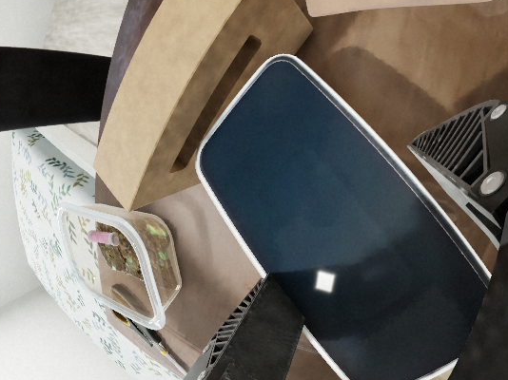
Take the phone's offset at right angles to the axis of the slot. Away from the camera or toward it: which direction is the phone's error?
Away from the camera.

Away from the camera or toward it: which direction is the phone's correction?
Toward the camera.

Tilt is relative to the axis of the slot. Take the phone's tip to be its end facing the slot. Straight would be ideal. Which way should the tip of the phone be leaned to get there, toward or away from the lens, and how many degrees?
Toward the lens, 14°

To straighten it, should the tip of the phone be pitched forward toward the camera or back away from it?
The tip should be pitched forward toward the camera.

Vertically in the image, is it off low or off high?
High

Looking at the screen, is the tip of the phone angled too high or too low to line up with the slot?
Too high
